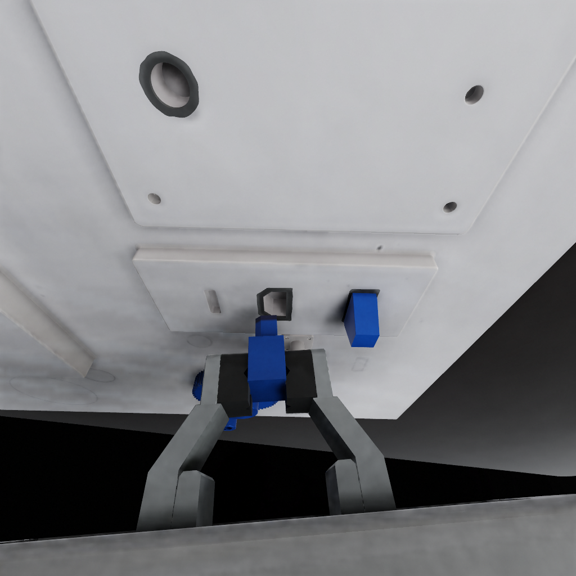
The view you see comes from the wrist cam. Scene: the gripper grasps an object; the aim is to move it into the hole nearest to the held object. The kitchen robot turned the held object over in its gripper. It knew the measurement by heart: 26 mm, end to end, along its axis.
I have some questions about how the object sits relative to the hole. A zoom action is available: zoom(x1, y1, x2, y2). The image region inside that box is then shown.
zoom(160, 260, 330, 430)
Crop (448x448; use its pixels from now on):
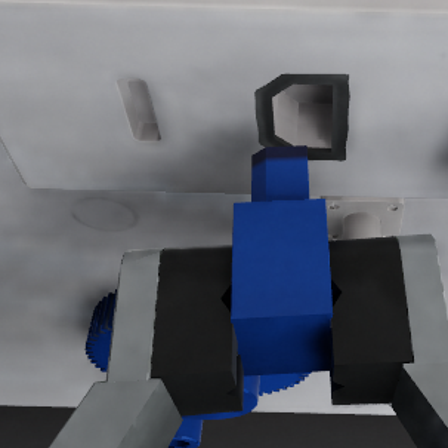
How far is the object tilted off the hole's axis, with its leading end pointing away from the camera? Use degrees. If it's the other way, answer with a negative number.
-1
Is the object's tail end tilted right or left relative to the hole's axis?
right
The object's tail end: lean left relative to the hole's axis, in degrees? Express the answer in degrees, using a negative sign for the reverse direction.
-5
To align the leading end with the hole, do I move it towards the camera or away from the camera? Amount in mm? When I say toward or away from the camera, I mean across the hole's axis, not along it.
away, 2.9 mm
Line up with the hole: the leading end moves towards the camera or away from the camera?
away
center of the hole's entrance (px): (302, 119)
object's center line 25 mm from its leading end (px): (284, 340)
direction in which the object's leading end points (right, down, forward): [-0.07, -0.77, 0.64]
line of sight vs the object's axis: 58°
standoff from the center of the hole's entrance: 13.5 mm
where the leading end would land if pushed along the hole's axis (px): (286, 107)
